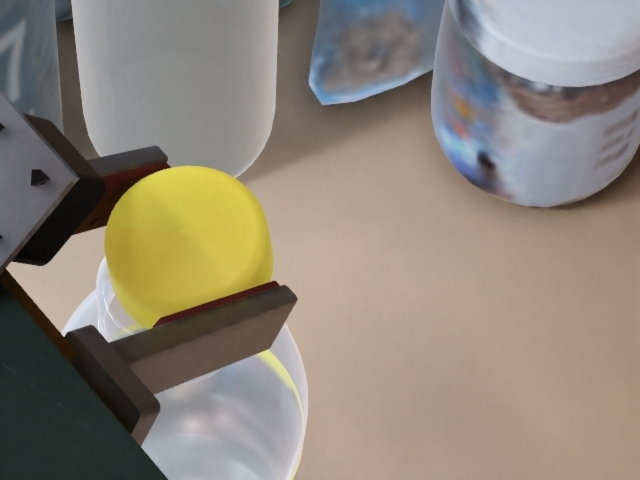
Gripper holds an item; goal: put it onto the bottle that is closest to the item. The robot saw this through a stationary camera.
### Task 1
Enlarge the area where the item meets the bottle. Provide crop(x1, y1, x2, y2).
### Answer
crop(0, 130, 340, 470)
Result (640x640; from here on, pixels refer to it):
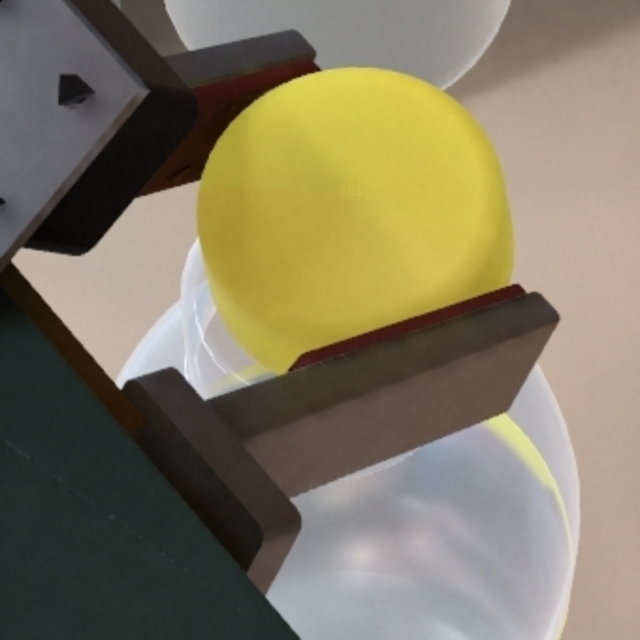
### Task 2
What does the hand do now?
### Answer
Swing the item's tail end 4° to the right and 3° away from the viewer, pivoting on its leading end. Shift the item 5.3 mm to the left and 3.4 mm toward the viewer. Then guide it straight on.
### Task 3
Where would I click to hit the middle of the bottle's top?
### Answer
[321, 291]
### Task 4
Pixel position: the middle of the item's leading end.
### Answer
[361, 255]
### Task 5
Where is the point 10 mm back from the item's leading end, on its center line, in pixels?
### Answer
[354, 220]
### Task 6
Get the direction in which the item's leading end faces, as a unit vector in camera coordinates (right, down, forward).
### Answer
[0.04, 0.46, 0.89]
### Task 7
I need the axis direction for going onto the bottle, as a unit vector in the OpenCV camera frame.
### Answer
[-0.04, 0.51, 0.86]
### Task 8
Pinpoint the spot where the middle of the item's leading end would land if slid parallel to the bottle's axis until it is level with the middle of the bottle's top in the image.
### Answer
[361, 266]
